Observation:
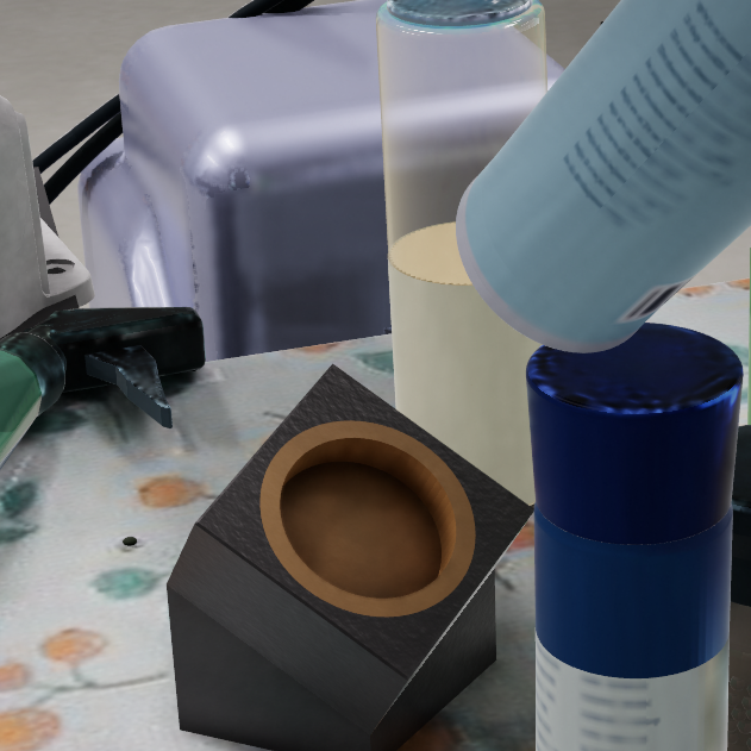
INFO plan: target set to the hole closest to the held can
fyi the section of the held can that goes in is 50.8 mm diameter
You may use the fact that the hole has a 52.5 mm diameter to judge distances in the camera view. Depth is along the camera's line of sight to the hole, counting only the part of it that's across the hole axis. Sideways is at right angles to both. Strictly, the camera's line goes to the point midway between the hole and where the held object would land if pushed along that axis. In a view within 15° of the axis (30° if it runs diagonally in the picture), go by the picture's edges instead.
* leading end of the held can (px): (554, 255)
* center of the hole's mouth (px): (368, 516)
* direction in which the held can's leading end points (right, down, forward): [-0.39, 0.44, 0.81]
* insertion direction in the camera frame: [-0.26, 0.51, 0.82]
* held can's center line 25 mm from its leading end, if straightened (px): (594, 190)
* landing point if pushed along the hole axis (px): (362, 573)
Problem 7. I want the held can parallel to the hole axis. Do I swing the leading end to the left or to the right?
right
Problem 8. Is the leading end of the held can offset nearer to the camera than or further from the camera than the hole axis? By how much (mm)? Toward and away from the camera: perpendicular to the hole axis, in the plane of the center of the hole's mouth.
18 mm nearer
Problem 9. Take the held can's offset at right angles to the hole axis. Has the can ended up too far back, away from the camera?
No
